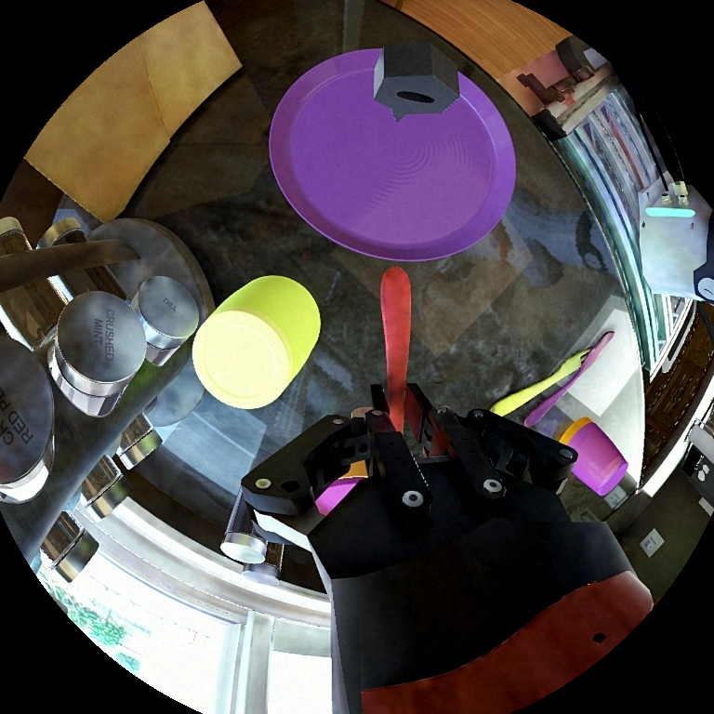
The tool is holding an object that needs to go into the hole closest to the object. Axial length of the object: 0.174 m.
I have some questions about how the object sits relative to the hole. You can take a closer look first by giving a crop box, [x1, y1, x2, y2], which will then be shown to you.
[260, 0, 690, 430]
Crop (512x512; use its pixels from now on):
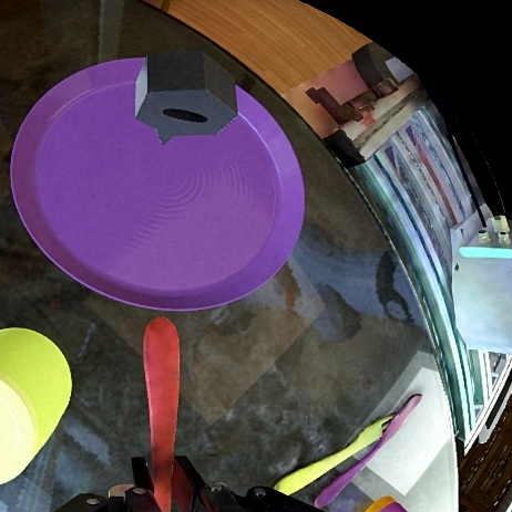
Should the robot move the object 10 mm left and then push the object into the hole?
No. That move goes the wrong way. Swing the object's rear end 4° left and 10° away from the camera, pivoting on its leading end. Shift the object 10 mm right. Then push it straight in.
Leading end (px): (161, 316)
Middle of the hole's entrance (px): (185, 115)
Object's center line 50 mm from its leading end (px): (160, 414)
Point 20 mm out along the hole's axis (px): (185, 143)
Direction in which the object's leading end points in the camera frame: [0.00, -0.98, -0.19]
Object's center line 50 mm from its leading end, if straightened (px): (154, 410)
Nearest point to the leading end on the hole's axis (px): (180, 318)
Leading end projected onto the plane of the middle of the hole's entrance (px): (166, 114)
